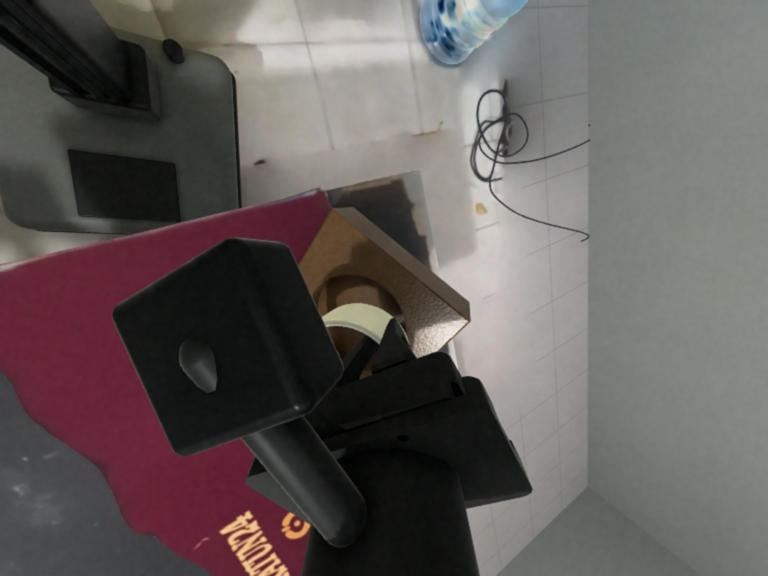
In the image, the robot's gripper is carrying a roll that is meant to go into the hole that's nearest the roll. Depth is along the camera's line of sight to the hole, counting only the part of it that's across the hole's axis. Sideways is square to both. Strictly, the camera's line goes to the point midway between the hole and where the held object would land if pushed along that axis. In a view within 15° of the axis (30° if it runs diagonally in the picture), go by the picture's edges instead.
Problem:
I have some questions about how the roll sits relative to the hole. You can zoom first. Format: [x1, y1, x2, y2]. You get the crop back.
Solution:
[230, 210, 500, 480]
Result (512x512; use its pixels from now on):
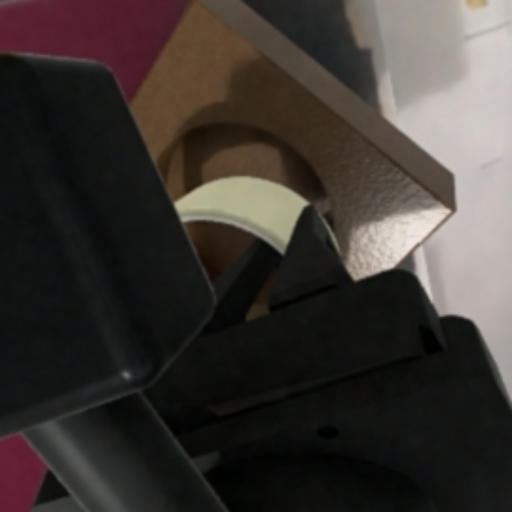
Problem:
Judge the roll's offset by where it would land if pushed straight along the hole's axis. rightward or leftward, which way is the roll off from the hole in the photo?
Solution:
rightward
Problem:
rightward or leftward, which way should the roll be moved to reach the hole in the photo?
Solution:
leftward
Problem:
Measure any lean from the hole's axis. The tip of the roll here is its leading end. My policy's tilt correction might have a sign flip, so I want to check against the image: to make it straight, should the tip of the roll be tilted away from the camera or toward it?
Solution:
The tip should be tilted toward the camera.
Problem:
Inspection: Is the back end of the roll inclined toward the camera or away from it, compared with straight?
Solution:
The back end is inclined 9° toward the camera.
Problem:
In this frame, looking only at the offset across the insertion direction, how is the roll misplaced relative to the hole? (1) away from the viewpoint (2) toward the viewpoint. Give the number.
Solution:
1
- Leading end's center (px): (247, 270)
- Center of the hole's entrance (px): (235, 218)
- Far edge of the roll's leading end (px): (195, 336)
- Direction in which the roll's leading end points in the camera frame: [0.19, -0.16, 0.97]
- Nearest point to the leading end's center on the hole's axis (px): (227, 227)
